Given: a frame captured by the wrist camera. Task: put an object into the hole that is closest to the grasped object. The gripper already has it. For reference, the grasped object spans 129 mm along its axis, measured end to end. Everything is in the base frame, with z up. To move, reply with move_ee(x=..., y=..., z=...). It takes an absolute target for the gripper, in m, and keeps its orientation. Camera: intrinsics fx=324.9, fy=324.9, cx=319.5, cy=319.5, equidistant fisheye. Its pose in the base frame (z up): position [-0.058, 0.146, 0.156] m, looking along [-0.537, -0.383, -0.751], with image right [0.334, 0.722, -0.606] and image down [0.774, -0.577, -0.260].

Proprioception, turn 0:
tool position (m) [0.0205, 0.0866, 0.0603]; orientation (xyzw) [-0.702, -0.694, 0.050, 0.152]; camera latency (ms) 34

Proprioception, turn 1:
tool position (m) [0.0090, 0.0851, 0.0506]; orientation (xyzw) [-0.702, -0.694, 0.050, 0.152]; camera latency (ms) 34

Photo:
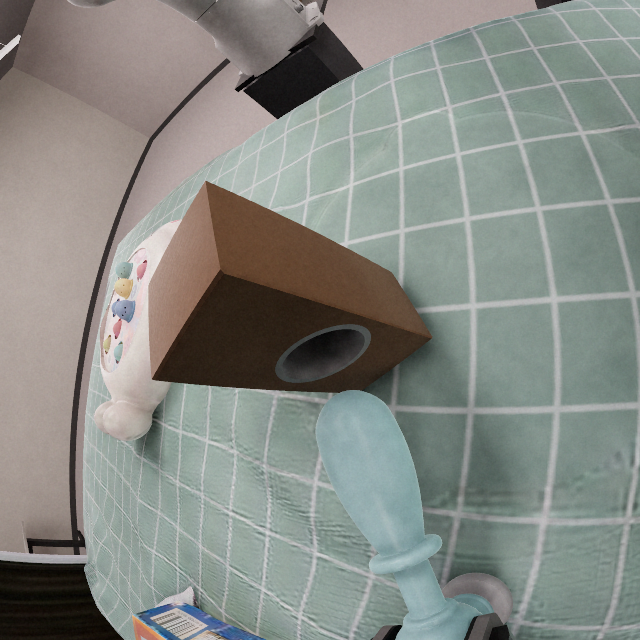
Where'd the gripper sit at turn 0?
[0.0205, 0.0866, 0.0603]
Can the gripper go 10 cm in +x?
move_ee(x=0.1090, y=0.0851, z=0.0506)
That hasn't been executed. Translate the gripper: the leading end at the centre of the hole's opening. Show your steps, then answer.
Now at [0.0090, 0.0851, 0.0506]
Move by [-0.0109, 0.0068, 0.0130]
x: 0.0090 - 0.0109 = -0.0019
y: 0.0851 + 0.0068 = 0.0919
z: 0.0506 + 0.0130 = 0.0636
So: move_ee(x=-0.0019, y=0.0919, z=0.0636)
